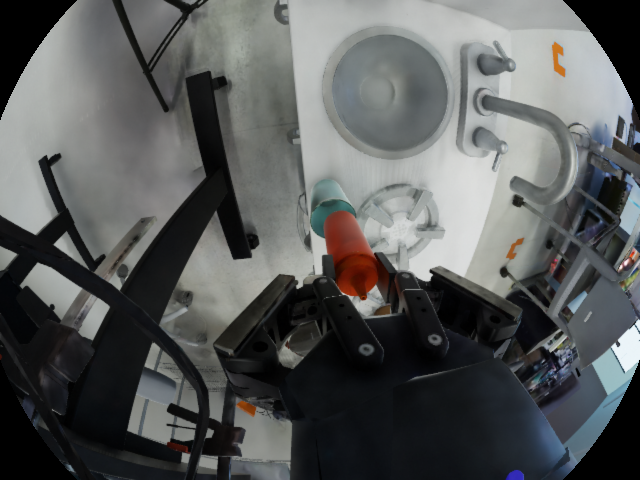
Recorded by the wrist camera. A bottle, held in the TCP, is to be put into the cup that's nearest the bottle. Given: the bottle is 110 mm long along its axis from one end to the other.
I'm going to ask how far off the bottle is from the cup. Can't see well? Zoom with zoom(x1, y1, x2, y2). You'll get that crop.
zoom(250, 170, 450, 370)
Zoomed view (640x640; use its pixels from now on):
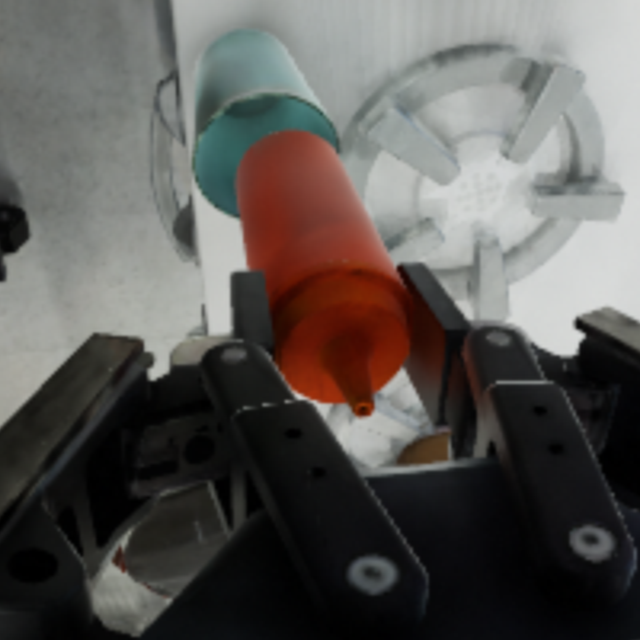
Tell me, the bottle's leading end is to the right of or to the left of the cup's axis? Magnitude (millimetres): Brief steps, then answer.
Leading end at (289, 179), cup at (267, 161)
Gap along the axis ≈ 5.1 mm
Pushed straight in, it lands at (286, 171)
Its miss has a component of 16.1 px to the right
Scale that way ≈ 3.17 px/mm
Offset = 16.1 / 3.17 = 5.1 mm
=> Right, 5.1 mm
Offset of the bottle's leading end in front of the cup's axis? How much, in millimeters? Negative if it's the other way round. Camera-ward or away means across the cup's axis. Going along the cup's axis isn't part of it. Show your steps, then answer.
Leading end at (289, 179), cup at (267, 161)
Gap along the axis ≈ 5.1 mm
Pushed straight in, it lands at (286, 171)
Its miss has a component of 15.0 px away from the viewer
Scale that way ≈ 2.68 px/mm
Offset = 15.0 / 2.68 = 5.6 mm
=> -5.6
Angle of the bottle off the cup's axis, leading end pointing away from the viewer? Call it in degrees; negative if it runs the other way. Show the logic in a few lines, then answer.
If it were straight, the bottle would be seen about 34° from end-on
It's seen about 25° from end-on
Its tail end leans 34 - 25 = 9° toward the viewer, so its leading end points away from the viewer
=> 9
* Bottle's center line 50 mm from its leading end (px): (314, 258)
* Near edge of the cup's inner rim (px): (249, 99)
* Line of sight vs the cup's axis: 32°
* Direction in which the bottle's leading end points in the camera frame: [-0.05, -0.45, 0.89]
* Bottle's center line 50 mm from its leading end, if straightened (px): (319, 282)
